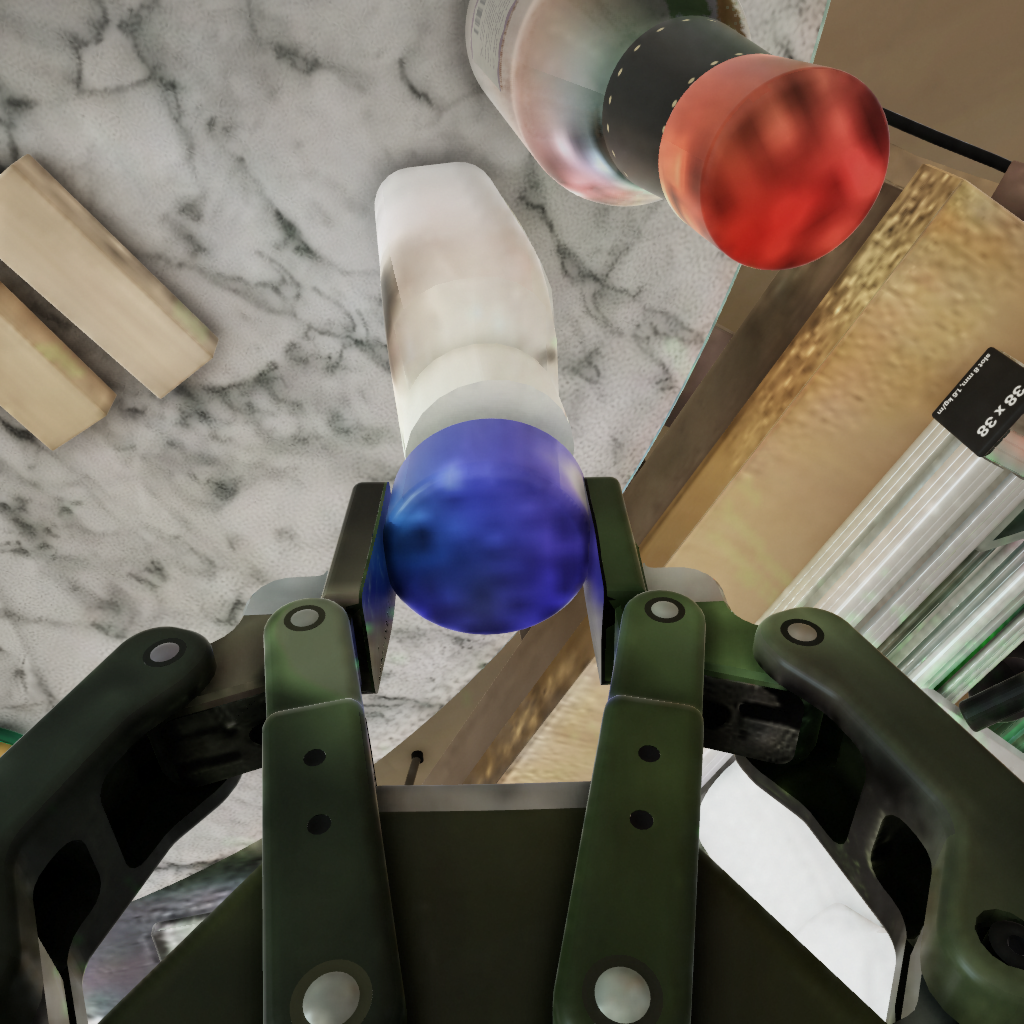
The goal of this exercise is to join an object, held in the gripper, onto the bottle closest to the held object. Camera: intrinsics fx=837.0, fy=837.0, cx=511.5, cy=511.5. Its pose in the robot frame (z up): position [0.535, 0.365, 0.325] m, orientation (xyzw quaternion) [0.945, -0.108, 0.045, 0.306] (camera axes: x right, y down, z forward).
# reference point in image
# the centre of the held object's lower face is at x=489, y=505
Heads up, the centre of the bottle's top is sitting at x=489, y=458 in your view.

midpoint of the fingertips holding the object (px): x=489, y=517
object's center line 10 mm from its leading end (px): x=489, y=536
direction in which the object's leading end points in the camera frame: [-0.02, -0.59, 0.81]
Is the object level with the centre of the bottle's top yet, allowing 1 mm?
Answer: no
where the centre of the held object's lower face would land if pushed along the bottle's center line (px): x=481, y=472
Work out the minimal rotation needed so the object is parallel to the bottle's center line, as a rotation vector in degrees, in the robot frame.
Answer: [1, 8, 0]
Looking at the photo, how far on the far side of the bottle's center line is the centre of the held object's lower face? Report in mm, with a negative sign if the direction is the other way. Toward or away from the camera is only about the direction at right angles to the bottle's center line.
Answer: +2.7
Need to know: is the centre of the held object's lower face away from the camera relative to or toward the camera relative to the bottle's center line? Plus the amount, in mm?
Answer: 2.7 mm away
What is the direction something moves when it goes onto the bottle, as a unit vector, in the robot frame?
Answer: [0.00, 0.00, -1.00]
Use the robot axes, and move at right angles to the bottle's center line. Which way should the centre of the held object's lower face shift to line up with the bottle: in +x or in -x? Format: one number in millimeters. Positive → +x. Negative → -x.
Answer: +2.2
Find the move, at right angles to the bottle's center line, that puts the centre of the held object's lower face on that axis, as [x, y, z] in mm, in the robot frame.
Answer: [2.2, 2.7, 0.0]
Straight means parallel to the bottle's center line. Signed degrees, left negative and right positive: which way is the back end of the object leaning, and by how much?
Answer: -8°
